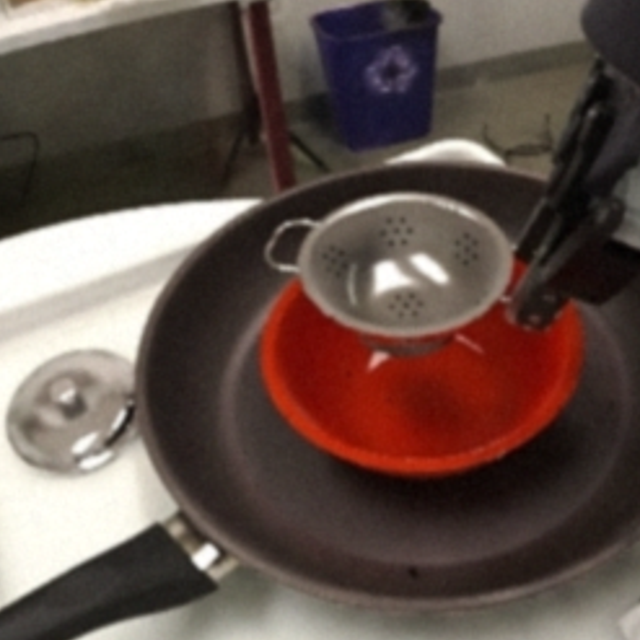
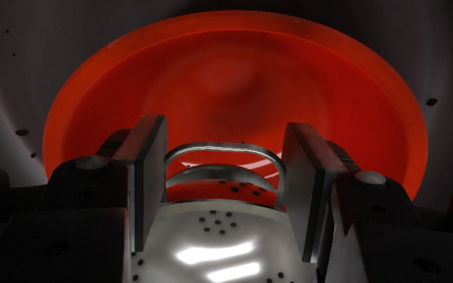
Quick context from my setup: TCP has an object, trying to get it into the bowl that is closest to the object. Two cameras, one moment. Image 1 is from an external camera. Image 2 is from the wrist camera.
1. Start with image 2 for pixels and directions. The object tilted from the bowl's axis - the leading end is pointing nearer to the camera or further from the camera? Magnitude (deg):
2° further
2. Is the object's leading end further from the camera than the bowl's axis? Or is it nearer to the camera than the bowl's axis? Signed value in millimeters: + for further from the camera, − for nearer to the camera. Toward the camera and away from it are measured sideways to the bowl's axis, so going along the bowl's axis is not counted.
8.6
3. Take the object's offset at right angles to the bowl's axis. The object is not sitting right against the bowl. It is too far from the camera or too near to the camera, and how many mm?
Too far from the camera, by 8.6 mm.
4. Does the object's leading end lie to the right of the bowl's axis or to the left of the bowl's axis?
left
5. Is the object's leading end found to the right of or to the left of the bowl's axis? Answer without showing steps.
left
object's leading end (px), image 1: (406, 314)
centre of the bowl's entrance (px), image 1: (421, 331)
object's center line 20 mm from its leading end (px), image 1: (405, 286)
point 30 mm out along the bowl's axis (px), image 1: (419, 288)
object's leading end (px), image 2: (218, 210)
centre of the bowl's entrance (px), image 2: (233, 190)
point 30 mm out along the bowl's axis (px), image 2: (234, 249)
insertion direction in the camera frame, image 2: [0.01, -0.65, 0.76]
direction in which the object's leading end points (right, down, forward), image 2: [0.01, -0.63, 0.78]
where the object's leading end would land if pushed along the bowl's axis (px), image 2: (218, 203)
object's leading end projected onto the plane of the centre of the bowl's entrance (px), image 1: (407, 320)
